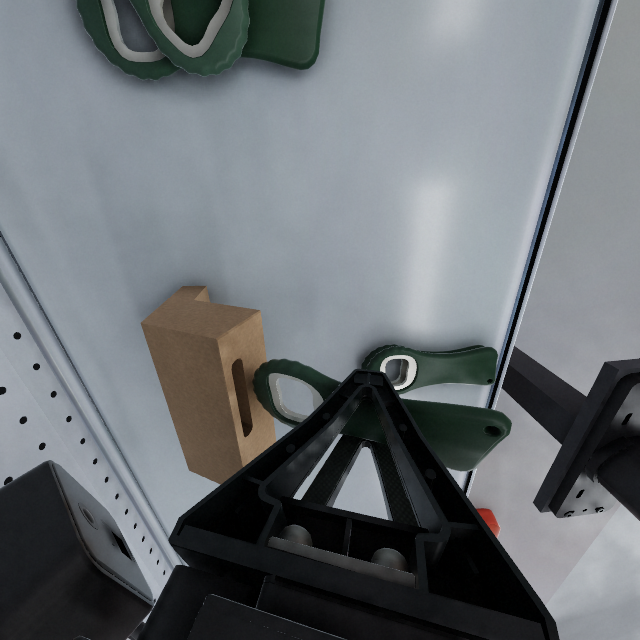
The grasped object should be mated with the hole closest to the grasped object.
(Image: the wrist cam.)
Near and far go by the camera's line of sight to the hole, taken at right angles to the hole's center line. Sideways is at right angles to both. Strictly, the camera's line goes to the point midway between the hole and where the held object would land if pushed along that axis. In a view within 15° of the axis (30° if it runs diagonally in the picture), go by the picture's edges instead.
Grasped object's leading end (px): (254, 387)
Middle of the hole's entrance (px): (243, 399)
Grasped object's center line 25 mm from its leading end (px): (297, 397)
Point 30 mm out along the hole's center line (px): (296, 415)
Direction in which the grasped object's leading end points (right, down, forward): [-0.93, -0.11, 0.36]
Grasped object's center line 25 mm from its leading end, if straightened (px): (297, 399)
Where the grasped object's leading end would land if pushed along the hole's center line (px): (251, 386)

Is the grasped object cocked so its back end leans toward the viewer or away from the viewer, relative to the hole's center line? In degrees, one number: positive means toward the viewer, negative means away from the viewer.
1

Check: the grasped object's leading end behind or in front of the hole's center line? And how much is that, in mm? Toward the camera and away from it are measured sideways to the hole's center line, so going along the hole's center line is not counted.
3.4 mm behind

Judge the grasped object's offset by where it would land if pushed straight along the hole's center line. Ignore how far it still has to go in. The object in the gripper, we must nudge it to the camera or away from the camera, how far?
To the camera, 3.4 mm.

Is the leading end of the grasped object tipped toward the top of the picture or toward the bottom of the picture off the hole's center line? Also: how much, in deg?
1° down

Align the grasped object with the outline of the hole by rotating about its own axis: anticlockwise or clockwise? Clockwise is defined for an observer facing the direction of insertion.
Clockwise

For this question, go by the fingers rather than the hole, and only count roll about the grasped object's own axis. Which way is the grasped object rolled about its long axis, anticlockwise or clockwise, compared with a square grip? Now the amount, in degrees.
0°
